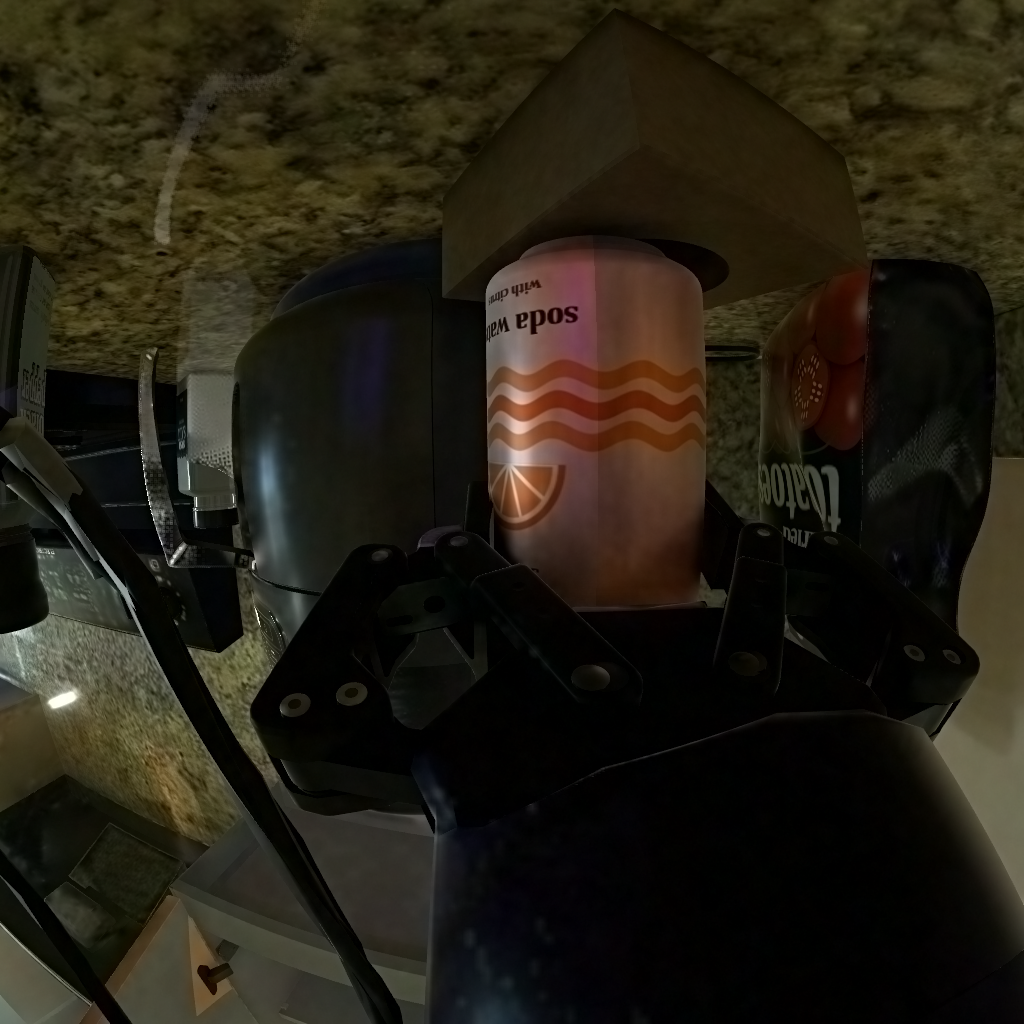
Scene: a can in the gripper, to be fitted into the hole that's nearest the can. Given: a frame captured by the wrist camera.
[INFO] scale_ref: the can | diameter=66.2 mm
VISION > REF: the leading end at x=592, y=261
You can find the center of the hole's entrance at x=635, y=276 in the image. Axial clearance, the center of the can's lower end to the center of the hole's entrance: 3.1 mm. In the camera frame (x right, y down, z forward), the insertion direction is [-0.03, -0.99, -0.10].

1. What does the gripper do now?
Tilt the can's tail end 3° closer to the camera, pivoting on its leading end. Move the can 14 mm right and 24 mm farther from the camera. Then slide it straight in.
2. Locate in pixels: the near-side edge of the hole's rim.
x=636, y=238
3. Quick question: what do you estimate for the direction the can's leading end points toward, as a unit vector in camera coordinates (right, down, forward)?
[-0.01, -0.99, -0.15]
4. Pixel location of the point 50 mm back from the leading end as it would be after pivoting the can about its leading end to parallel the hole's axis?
x=600, y=418
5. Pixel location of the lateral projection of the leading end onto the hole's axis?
x=636, y=284
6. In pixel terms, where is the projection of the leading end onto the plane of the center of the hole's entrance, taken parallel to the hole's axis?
x=592, y=252
